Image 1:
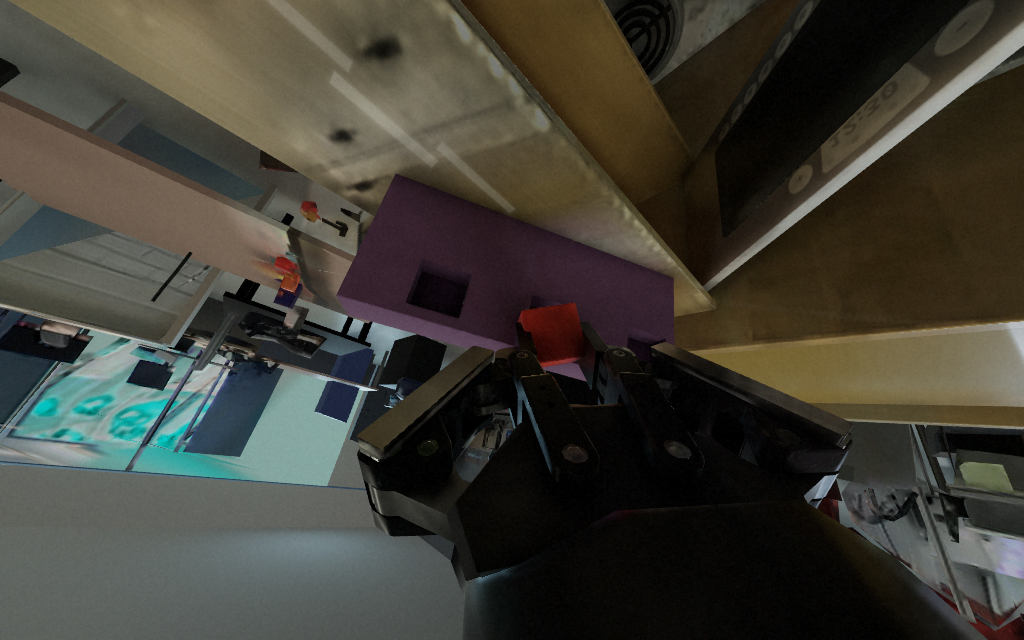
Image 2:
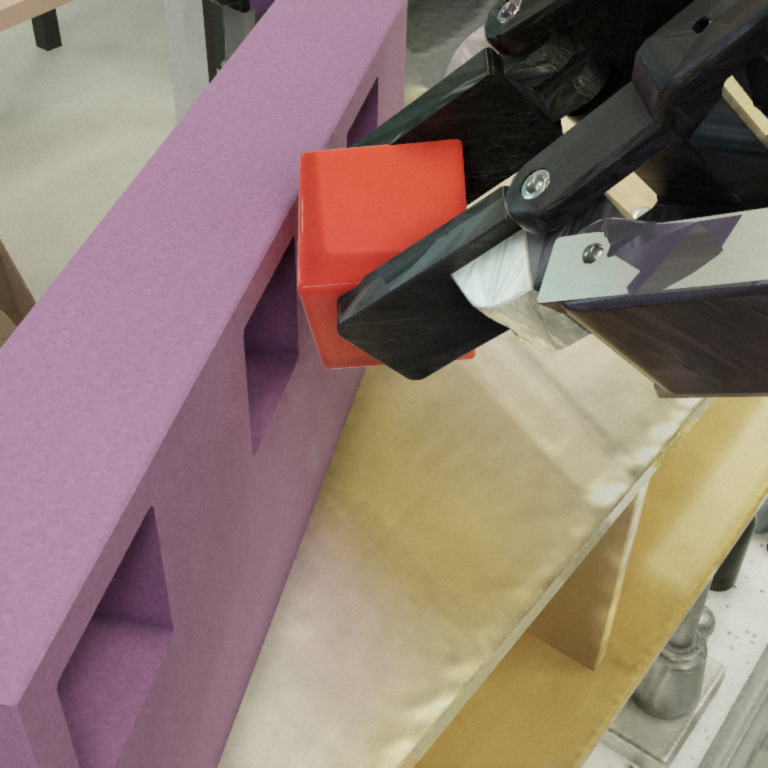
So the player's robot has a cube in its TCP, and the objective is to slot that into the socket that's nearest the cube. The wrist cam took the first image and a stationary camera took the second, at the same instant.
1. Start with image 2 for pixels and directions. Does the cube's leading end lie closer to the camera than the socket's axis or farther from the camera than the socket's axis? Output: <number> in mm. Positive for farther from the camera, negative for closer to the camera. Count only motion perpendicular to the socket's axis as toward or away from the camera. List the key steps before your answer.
Image 2: leading end at [310, 263], socket at [273, 345]
Image 1: leading end at [544, 342], socket at [551, 322]
Let g be the gap along the axis, d the offset away from image 2's camera, and s the offset downward in image 2
s ≈ -16.3 mm
In image 2 it looks 4.4 mm out along the axis: 0.97 g + 0.25 d + 0.01 s = 4.4
In image 1 it looks 7.2 mm across the axis (down is positive): -1.0 d = 7.2
Solving: g = 6.6 mm, d = -7.2 mm
Final answer: -7.2

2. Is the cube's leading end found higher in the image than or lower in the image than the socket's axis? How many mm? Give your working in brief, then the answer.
Leading end at [310, 263], socket at [273, 345]
Gap along the axis ≈ 6.6 mm
Pushed straight in, it lands at [276, 258]
Its miss has a component of 86.3 px up in the image
Scale that way ≈ 5.31 px/mm
Offset = 86.3 / 5.31 = 16.3 mm
Final answer: 16.3 mm higher

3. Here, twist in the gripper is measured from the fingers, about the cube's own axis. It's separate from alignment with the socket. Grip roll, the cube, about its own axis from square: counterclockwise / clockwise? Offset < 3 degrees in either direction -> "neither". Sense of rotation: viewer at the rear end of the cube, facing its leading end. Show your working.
Across its leading end, its midline runs from [310, 333] to [311, 198]
Square in the fingers, that would run from [308, 326] to [313, 206]
So it's rolled about 8° counterclockwise
Final answer: Counterclockwise

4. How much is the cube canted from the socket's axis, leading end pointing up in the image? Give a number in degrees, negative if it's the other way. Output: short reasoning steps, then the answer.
Leading end at [310, 263]
10 mm back along its center line: [364, 259]
If it were straight, that would be at [363, 271]
The difference has a component of 12.3 px up in the image
At about 5.48 px/mm, that's 12.3 / 5.48 = 2.2 mm
Its rear end leans asin(2.2 / 10) = 13° that way, so its leading end points down in the image
Final answer: -13

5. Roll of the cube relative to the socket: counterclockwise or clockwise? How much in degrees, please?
22 degrees counterclockwise

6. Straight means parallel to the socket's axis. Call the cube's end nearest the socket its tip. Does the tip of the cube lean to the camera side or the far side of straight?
It leans to the camera side, by 4°.

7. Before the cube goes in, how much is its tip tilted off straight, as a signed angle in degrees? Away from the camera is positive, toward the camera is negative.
-4°
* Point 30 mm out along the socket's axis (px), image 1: [572, 305]
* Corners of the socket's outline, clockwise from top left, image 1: [532, 294], [575, 308], [570, 351], [523, 337]
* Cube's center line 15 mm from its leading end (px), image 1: [549, 337]
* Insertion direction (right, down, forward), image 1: [-0.28, 0.33, 0.90]
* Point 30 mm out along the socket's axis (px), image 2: [426, 370]
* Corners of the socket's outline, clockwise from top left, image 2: [294, 233], [298, 357], [252, 460], [243, 330]
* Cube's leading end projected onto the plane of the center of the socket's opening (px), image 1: [540, 345]

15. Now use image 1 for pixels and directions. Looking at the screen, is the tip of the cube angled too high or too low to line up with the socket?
Too high

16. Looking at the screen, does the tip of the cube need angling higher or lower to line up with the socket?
Lower
